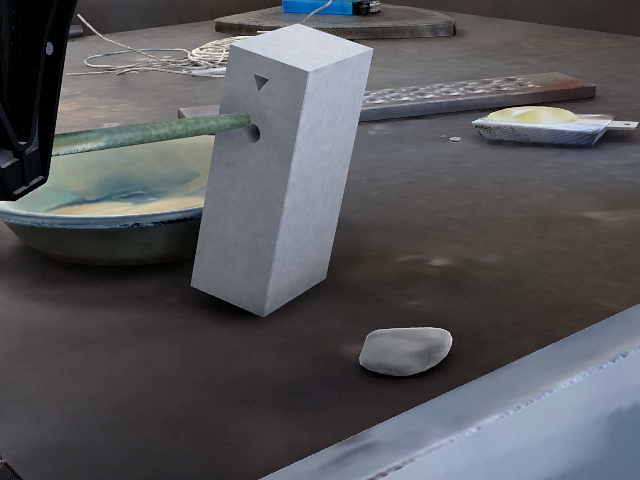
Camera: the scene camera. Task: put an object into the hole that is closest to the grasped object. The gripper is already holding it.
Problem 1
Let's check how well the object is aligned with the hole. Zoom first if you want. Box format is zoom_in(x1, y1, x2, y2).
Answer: zoom_in(190, 80, 290, 180)
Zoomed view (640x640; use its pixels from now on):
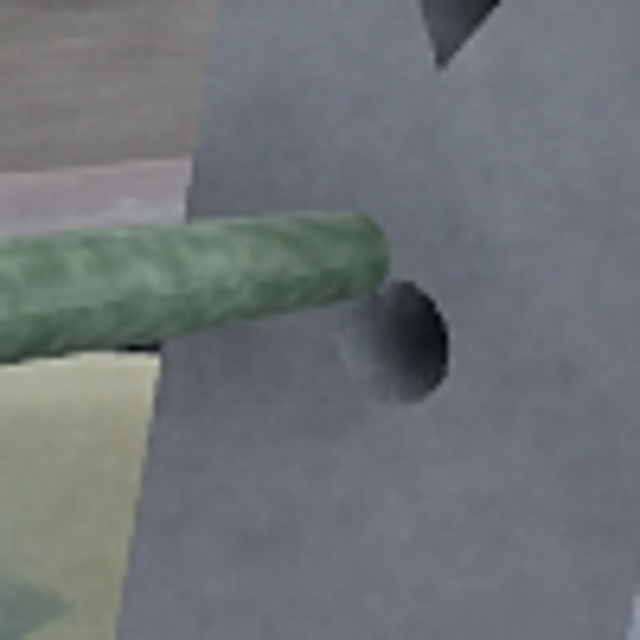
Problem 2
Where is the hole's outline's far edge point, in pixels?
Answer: (341, 361)
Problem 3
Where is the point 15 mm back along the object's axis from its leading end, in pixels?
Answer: (173, 279)
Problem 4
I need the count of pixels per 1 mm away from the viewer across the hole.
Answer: 18.7
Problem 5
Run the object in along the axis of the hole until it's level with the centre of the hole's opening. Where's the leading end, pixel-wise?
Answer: (401, 239)
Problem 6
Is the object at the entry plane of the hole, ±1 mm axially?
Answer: no
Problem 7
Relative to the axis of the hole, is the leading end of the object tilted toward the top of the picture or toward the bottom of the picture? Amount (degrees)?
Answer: 7.3° down
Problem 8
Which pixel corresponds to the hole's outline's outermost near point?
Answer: (444, 321)
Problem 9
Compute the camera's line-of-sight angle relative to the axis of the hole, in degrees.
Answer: 34.2
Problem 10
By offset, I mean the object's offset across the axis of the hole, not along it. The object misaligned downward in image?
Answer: No
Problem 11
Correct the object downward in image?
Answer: Yes
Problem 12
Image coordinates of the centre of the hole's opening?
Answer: (392, 341)
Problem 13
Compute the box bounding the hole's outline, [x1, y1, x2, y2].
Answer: [336, 276, 448, 406]
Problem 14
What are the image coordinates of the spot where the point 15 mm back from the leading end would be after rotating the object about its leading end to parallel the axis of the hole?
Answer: (178, 326)
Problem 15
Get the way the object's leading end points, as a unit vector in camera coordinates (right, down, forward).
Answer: [0.49, -0.15, 0.86]
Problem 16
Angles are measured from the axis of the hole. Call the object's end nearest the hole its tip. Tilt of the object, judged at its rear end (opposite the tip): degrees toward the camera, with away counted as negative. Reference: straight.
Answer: 2.1°
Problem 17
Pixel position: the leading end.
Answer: (364, 254)
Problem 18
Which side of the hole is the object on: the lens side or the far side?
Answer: the lens side
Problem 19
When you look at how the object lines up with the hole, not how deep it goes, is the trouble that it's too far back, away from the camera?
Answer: No
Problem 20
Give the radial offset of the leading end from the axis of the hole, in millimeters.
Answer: 4.7
